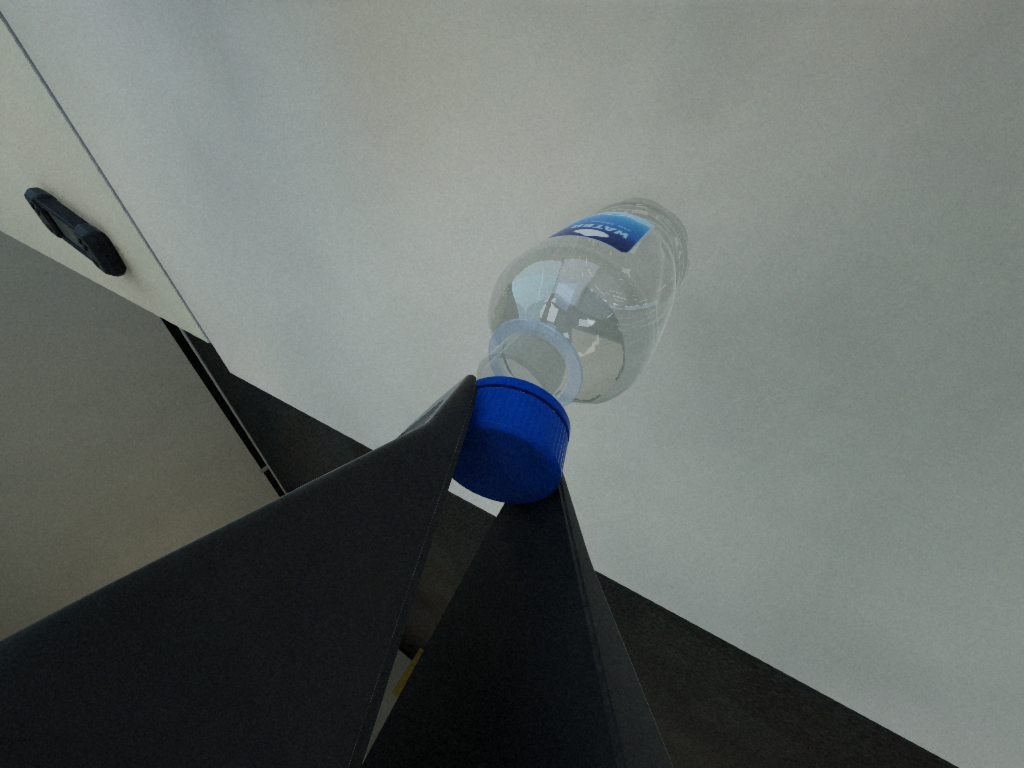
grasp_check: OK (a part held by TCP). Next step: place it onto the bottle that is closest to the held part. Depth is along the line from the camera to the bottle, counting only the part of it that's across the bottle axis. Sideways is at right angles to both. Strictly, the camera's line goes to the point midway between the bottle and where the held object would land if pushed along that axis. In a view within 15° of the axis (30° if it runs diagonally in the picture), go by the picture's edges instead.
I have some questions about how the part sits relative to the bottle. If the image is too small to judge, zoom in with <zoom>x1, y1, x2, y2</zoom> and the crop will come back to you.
<zoom>400, 300, 630, 530</zoom>
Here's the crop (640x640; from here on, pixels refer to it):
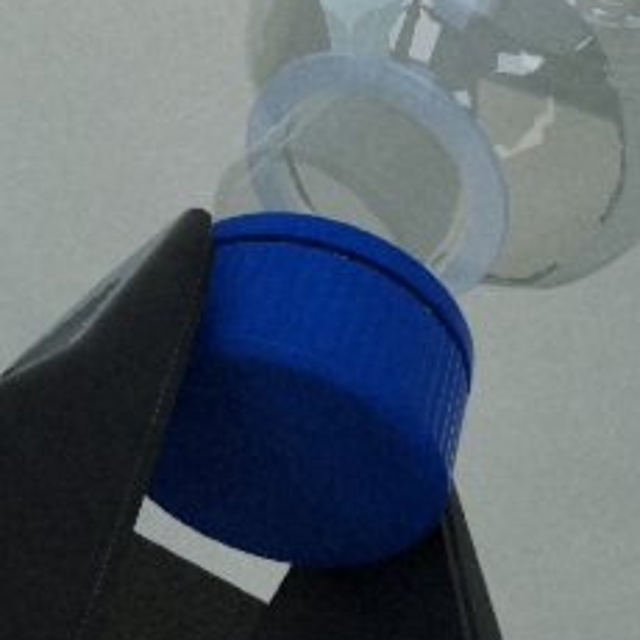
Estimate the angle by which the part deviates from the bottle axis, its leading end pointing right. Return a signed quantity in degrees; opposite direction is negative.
-14.7
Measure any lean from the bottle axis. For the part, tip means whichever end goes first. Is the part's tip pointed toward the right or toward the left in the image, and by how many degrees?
Toward the left, 14.7°
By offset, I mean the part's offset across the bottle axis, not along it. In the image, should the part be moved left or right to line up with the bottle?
Left
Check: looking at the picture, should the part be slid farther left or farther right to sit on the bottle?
Farther left
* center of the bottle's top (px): (311, 251)
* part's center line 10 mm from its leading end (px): (282, 421)
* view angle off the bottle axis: 47.8°
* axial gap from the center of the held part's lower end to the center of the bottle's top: 9.6 mm
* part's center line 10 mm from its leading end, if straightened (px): (253, 408)
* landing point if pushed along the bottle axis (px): (359, 278)
